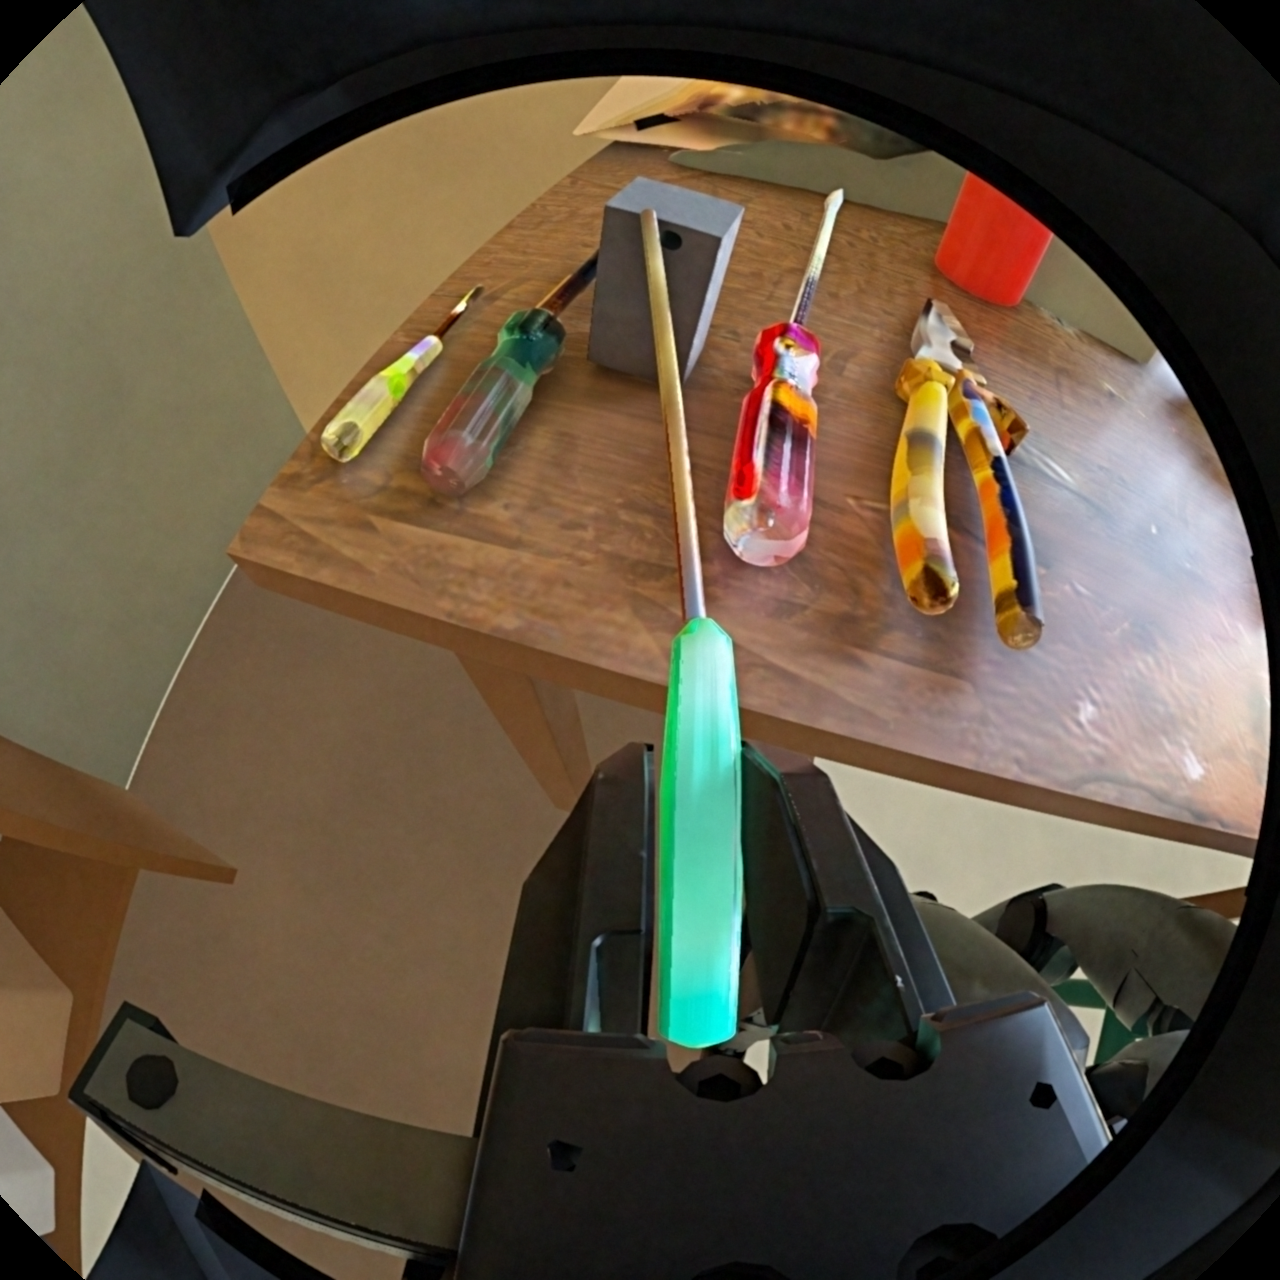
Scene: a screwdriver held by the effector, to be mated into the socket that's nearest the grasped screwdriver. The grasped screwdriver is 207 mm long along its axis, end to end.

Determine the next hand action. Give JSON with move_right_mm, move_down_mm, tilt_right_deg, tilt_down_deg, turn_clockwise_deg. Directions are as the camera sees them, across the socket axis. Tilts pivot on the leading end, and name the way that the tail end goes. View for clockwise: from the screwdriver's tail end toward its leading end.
{"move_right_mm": 6.3, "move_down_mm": 9.9, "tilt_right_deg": -20, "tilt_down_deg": -11, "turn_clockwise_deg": 0}
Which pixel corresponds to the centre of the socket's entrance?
x=670, y=240
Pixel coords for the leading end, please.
x=648, y=213
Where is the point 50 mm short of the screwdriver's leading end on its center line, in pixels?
x=651, y=319
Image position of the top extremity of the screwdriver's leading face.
x=648, y=207
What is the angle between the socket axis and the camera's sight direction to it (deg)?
29°
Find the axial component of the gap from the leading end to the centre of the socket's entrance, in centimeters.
0.31 cm
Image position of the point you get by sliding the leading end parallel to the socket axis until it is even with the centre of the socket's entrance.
x=651, y=210
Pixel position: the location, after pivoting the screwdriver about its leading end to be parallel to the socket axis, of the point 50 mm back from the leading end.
x=579, y=285
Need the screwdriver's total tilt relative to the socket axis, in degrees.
23°
